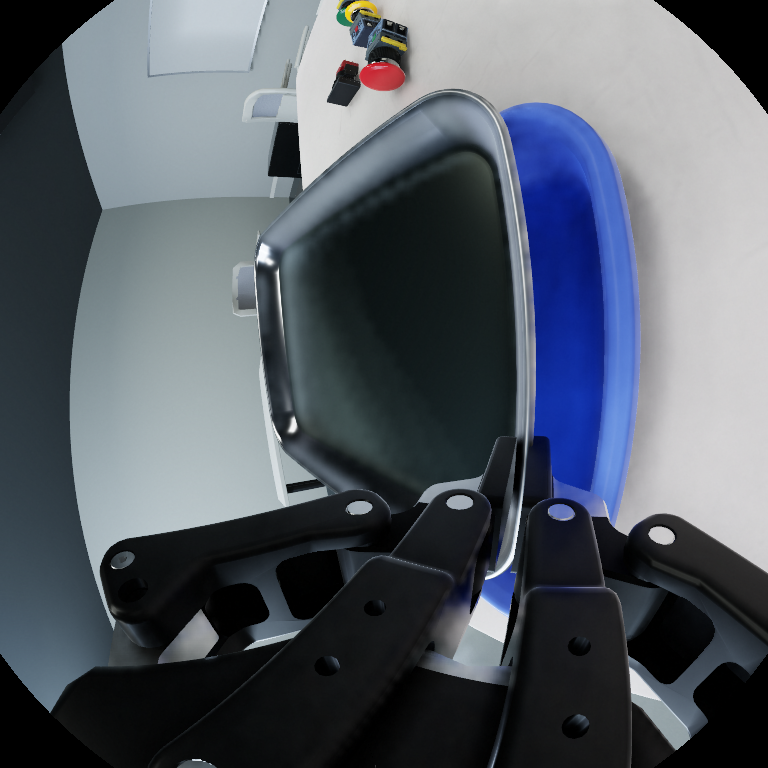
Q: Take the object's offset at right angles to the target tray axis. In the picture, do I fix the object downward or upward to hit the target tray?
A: Fix it downward in the picture.
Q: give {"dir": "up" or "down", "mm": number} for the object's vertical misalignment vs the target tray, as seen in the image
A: {"dir": "up", "mm": 17}
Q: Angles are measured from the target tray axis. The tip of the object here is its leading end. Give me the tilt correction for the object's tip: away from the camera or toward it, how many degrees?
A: Toward the camera, 11°
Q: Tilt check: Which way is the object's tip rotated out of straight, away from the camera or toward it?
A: The tip is rotated 11° away from the camera.
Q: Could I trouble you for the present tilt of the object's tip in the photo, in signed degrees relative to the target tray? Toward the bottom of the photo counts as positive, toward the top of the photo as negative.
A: -4°
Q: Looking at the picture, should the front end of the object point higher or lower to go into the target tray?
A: lower
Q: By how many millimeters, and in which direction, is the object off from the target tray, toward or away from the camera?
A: 5 mm toward the camera
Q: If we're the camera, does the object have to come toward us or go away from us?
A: away from us
